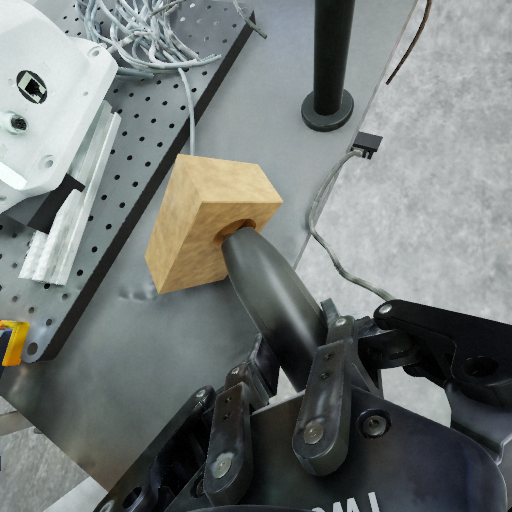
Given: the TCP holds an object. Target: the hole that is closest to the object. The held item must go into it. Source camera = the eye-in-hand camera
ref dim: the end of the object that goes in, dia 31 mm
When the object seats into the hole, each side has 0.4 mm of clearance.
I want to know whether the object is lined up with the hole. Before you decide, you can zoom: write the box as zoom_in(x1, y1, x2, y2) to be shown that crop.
zoom_in(160, 190, 370, 400)
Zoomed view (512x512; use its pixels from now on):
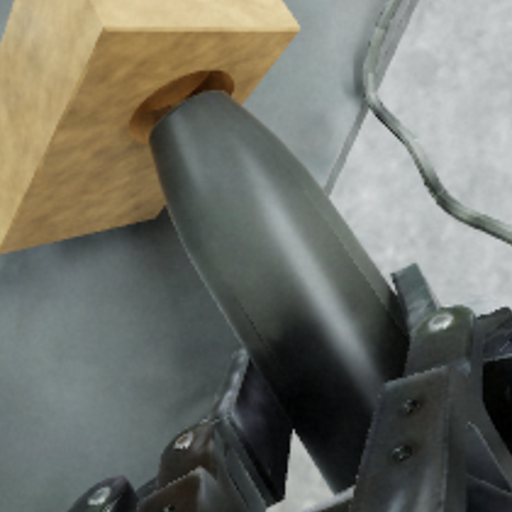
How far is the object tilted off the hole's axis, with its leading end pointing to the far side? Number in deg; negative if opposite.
-9
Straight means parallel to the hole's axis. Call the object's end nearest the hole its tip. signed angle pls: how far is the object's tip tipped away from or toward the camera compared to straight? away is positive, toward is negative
-9°
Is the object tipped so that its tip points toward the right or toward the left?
Its tip points toward the left.
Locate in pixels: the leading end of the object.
[185, 115]
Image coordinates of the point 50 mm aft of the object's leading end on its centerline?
[287, 272]
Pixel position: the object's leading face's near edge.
[178, 101]
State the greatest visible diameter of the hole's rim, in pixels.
116 px
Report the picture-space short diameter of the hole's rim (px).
55 px
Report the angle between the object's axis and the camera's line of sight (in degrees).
72°
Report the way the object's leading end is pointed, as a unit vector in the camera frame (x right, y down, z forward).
[-0.54, -0.82, 0.21]
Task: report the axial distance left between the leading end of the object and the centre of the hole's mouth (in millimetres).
2.5 mm
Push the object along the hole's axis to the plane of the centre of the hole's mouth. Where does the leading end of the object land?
[181, 108]
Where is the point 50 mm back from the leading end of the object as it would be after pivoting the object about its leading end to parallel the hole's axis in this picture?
[274, 276]
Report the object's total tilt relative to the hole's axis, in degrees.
10°
